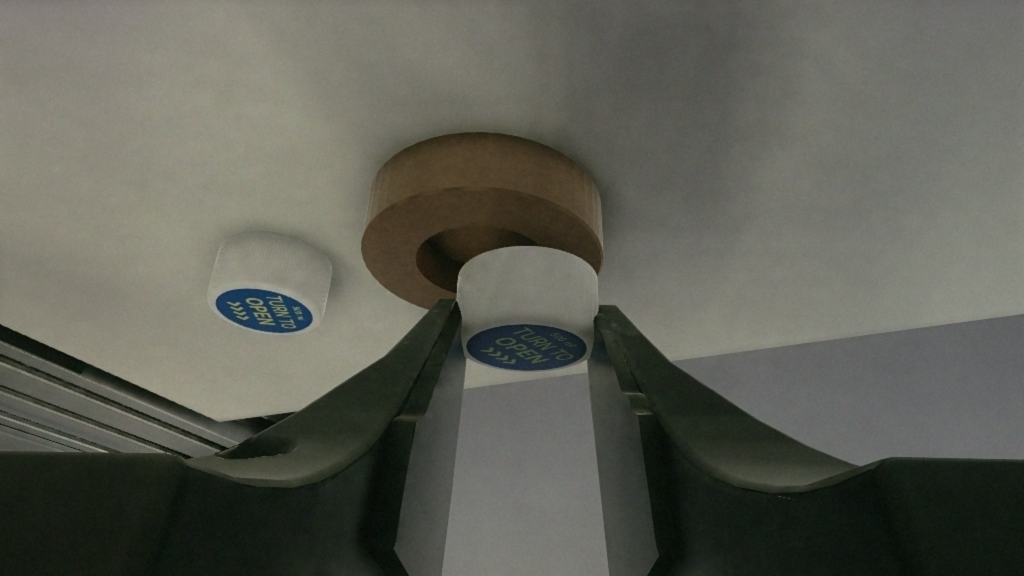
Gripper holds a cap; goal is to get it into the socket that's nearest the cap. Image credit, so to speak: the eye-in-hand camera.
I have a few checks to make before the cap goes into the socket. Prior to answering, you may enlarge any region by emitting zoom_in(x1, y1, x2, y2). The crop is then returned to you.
zoom_in(360, 40, 820, 500)
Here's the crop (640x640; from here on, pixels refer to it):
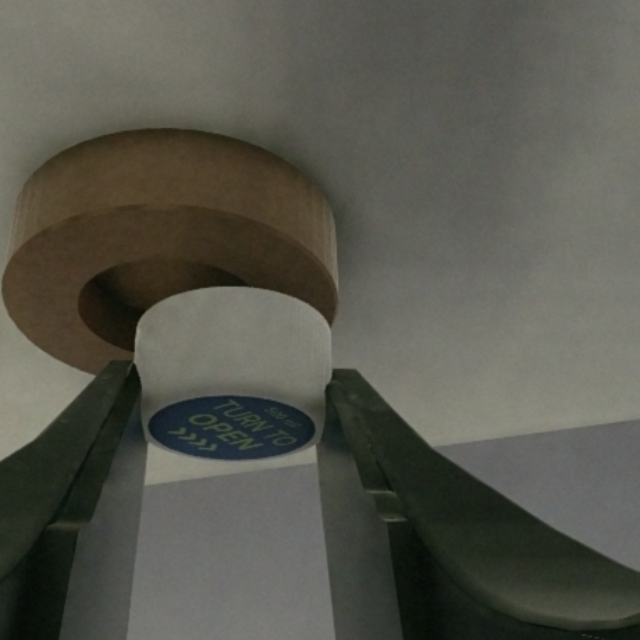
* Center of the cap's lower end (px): (233, 335)
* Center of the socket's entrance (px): (170, 312)
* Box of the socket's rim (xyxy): [77, 258, 262, 358]
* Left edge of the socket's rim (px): (77, 308)
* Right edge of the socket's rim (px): (263, 316)
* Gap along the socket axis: 9 mm
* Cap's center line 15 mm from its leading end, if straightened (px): (231, 422)
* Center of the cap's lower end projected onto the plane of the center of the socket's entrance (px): (234, 289)
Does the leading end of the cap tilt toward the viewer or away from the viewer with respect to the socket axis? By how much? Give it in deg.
Toward, 3°
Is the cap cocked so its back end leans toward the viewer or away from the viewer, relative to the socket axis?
Away
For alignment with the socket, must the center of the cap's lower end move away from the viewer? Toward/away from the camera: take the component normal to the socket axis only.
Yes
